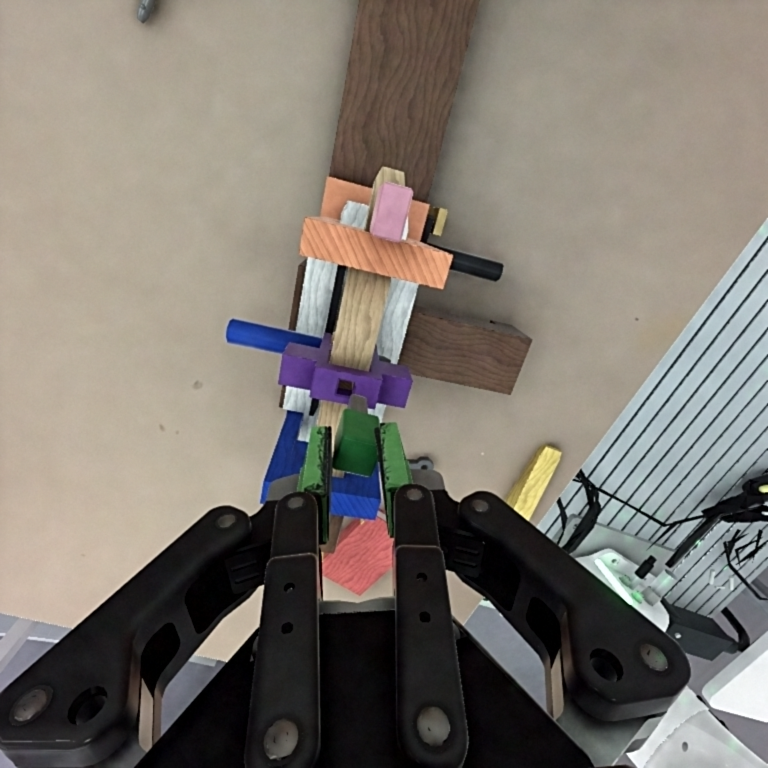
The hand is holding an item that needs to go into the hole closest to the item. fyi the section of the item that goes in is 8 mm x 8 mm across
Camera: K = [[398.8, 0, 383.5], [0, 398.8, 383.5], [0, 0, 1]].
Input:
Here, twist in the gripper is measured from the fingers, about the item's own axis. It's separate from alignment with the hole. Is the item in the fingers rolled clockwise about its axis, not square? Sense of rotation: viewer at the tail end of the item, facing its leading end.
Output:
yes
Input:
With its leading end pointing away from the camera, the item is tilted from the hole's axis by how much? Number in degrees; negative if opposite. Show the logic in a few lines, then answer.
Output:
If it were straight, the item would be seen about 25° from end-on
It's seen about 25° from end-on
Its tail end leans 25 - 25 = 0°
=> 0
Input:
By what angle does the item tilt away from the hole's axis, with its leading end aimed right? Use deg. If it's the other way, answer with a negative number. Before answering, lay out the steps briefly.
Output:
Leading end at [356, 399]
50 mm back along its center line: [357, 455]
If it were straight, that would be at [357, 456]
The difference has a component of 0.4 px right
At about 2.68 px/mm, that's 0.4 / 2.68 = 0.1 mm
Its tail end leans asin(0.1 / 50) = 0° that way
=> 0
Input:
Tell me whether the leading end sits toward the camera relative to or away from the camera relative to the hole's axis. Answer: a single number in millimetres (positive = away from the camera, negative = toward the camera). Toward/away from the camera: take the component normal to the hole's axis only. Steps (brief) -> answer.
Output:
Leading end at [356, 399], hole at [345, 388]
Gap along the axis ≈ 16.9 mm
Pushed straight in, it lands at [356, 385]
Its miss has a component of 3.2 px toward the camera
Scale that way ≈ 1.74 px/mm
Offset = 3.2 / 1.74 = 1.8 mm
=> -1.8
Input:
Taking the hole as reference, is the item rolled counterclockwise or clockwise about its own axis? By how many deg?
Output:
4° clockwise
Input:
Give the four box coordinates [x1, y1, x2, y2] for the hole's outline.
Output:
[335, 379, 356, 398]
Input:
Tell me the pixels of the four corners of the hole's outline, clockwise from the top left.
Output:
[338, 379], [356, 382], [352, 398], [335, 395]
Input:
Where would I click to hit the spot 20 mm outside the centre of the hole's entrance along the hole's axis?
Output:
[344, 405]
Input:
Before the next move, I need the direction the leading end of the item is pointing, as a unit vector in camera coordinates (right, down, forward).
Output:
[-0.07, -0.38, 0.92]
